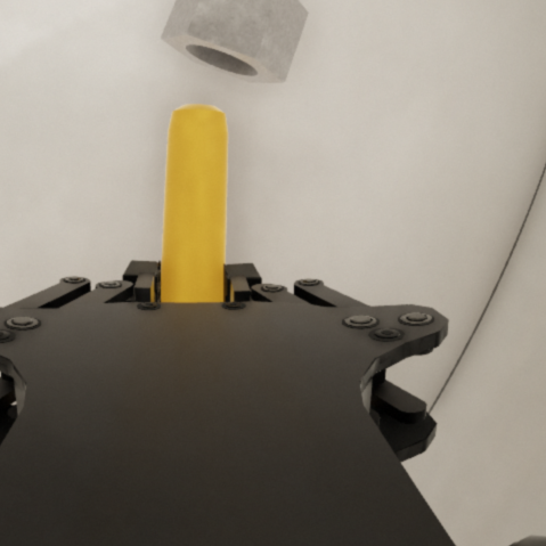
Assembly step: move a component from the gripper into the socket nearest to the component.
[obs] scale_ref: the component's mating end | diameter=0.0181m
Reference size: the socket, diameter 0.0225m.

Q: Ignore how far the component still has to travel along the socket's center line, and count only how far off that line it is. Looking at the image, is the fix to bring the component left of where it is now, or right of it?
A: The fix is to bring it right.
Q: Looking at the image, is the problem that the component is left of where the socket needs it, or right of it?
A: It's left of it.
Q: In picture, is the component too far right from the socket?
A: No
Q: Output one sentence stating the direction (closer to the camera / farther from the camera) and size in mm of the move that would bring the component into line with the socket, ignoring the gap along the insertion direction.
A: Move it 5.8 mm closer to the camera.
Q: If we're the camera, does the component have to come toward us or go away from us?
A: toward us
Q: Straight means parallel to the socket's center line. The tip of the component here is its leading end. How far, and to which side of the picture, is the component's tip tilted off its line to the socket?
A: 19° to the left
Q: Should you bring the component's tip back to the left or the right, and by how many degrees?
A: The right, 19°
